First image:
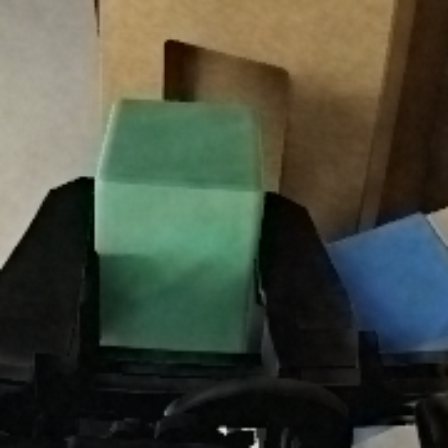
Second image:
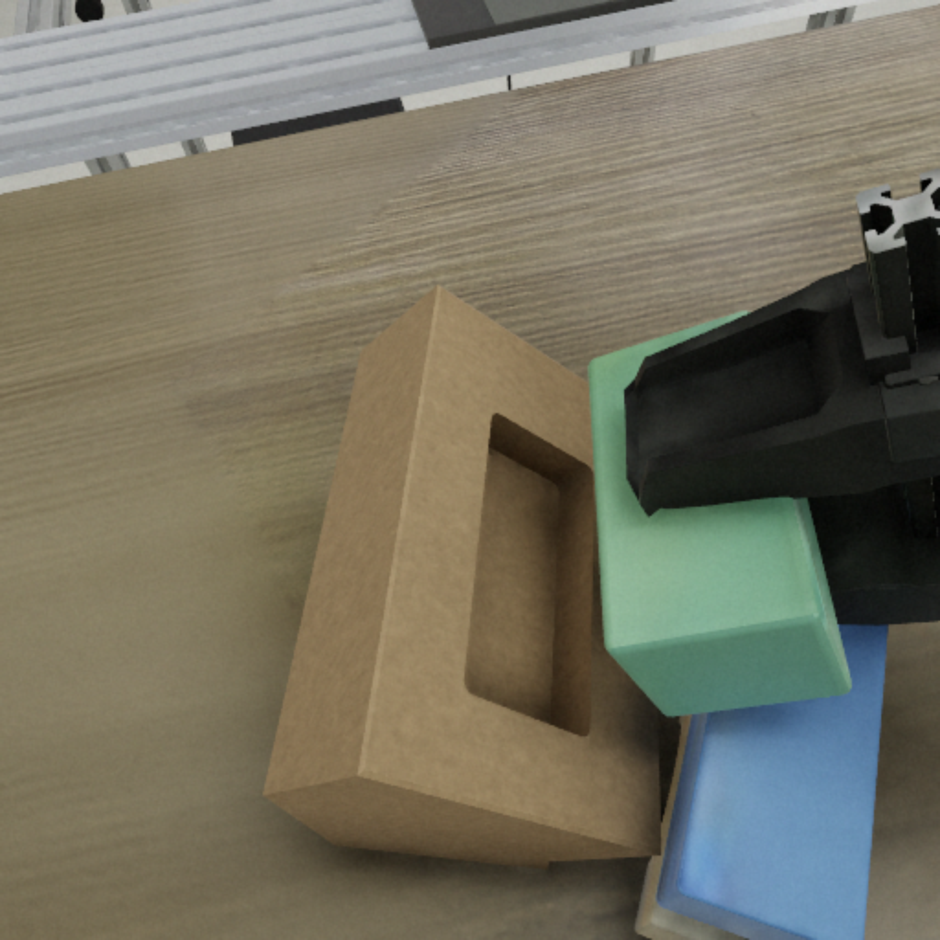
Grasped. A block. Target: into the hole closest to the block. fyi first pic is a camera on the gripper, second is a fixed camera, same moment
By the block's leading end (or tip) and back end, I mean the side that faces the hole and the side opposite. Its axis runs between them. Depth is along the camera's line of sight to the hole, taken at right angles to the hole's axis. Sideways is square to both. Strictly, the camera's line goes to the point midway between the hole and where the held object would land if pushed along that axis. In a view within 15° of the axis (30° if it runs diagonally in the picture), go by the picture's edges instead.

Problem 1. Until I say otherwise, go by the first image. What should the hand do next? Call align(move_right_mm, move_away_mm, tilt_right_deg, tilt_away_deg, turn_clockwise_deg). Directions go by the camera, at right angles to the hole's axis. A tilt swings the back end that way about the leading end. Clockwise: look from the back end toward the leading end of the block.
align(0.0, 0.1, -18, 14, 0)
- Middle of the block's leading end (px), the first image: (180, 214)
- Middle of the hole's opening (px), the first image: (219, 160)
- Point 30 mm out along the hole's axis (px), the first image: (163, 238)
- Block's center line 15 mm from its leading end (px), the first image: (177, 259)
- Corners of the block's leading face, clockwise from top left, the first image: (113, 93), (260, 103), (238, 312), (112, 304)
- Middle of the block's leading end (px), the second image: (622, 530)
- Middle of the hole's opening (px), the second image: (538, 565)
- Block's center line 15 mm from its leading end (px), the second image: (707, 510)
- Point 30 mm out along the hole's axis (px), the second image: (660, 514)
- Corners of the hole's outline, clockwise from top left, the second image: (491, 409), (594, 469), (590, 738), (462, 694)
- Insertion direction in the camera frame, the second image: [-0.63, 0.37, 0.68]
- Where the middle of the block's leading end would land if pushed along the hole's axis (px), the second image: (538, 565)
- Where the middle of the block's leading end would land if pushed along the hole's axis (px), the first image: (219, 159)
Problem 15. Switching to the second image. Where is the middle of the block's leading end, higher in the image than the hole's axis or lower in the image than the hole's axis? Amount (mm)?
0.0 mm
